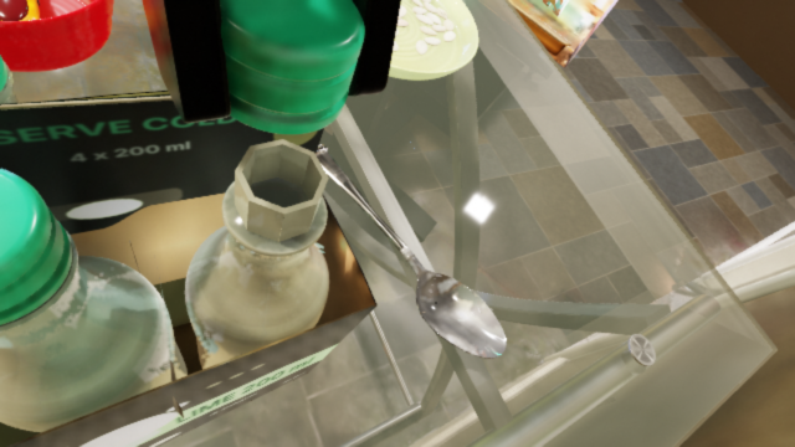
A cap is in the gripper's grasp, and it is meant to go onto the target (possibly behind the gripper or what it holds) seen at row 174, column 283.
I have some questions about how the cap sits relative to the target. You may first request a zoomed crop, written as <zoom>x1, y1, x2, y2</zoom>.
<zoom>70, 0, 440, 370</zoom>
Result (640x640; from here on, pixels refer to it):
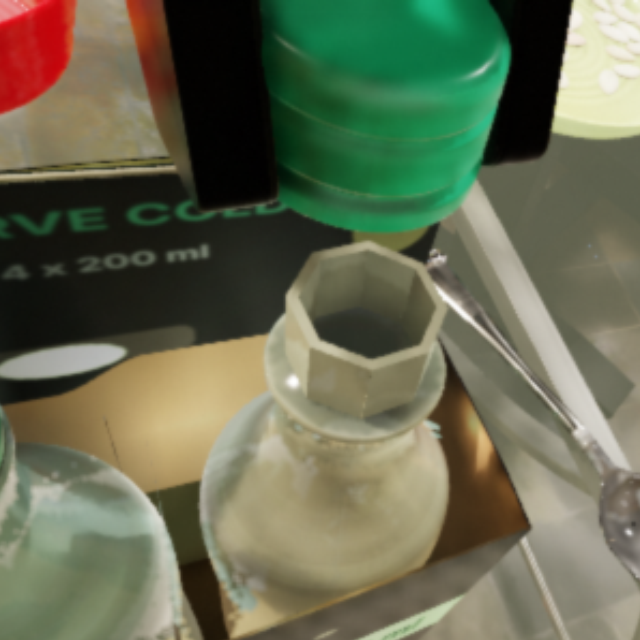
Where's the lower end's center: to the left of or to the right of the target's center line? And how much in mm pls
Left, 3.7 mm
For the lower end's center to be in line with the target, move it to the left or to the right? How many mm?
Right, 3.7 mm
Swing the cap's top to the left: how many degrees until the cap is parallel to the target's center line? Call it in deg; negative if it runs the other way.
-1
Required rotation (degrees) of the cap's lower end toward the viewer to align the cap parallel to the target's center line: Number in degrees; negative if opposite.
-1
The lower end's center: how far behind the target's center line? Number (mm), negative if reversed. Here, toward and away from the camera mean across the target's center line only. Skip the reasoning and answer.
4.9
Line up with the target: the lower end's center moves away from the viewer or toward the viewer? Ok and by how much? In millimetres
Toward, 4.9 mm
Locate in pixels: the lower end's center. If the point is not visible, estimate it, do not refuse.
(361, 148)
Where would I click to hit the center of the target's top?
(369, 302)
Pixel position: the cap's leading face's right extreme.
(476, 174)
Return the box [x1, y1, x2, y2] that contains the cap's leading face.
[233, 70, 476, 237]
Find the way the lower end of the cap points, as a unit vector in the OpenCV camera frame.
[-0.32, 0.51, 0.80]
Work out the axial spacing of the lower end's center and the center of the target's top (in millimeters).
20.9 mm
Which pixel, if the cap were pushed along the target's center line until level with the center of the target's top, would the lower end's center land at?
(345, 267)
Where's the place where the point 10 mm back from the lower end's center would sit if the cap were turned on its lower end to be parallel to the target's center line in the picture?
(371, 70)
